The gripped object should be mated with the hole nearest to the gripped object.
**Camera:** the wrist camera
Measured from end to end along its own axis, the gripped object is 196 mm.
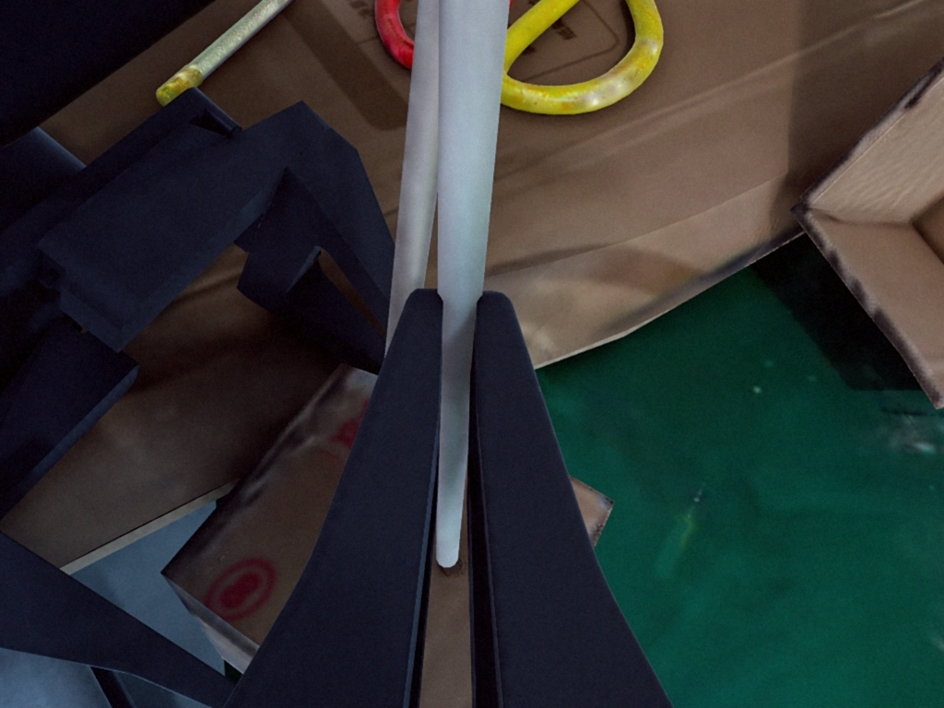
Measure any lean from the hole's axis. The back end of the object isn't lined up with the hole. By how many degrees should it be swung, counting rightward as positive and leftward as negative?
+2°
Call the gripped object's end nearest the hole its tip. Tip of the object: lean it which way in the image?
Left
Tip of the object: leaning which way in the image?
Right
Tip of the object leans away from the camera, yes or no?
Yes
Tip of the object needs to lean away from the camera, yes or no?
No
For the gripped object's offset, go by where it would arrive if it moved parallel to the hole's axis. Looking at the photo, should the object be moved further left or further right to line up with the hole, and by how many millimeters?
Further right, 1.5 mm
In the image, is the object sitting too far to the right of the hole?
No
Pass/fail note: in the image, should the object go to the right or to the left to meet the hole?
To the right
